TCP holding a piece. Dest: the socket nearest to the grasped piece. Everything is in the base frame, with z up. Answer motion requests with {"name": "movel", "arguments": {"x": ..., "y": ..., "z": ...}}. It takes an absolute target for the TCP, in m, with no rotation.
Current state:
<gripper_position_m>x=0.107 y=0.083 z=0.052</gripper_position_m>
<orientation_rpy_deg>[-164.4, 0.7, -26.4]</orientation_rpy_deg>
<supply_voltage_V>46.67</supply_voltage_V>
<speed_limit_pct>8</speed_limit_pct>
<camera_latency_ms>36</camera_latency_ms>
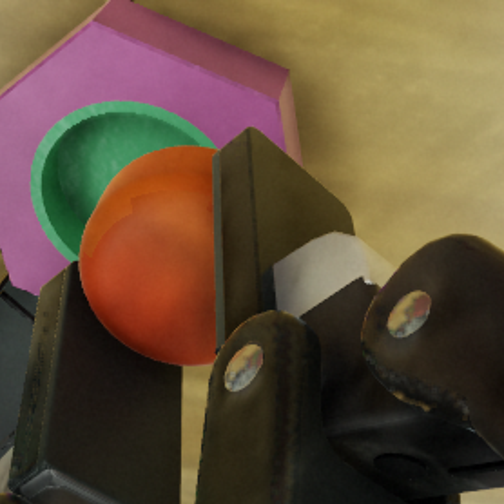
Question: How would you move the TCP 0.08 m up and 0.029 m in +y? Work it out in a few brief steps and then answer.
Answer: Now at x=0.107 y=0.083 z=0.052
Move by x=0.000 y=0.029 z=0.080
x: 0.107 + 0.000 = 0.107
y: 0.083 + 0.029 = 0.112
z: 0.052 + 0.080 = 0.132
Answer: {"name": "movel", "arguments": {"x": 0.107, "y": 0.112, "z": 0.132}}
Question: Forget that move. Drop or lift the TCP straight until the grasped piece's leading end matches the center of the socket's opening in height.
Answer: {"name": "movel", "arguments": {"x": 0.107, "y": 0.083, "z": 0.017}}
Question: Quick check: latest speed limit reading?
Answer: 8%
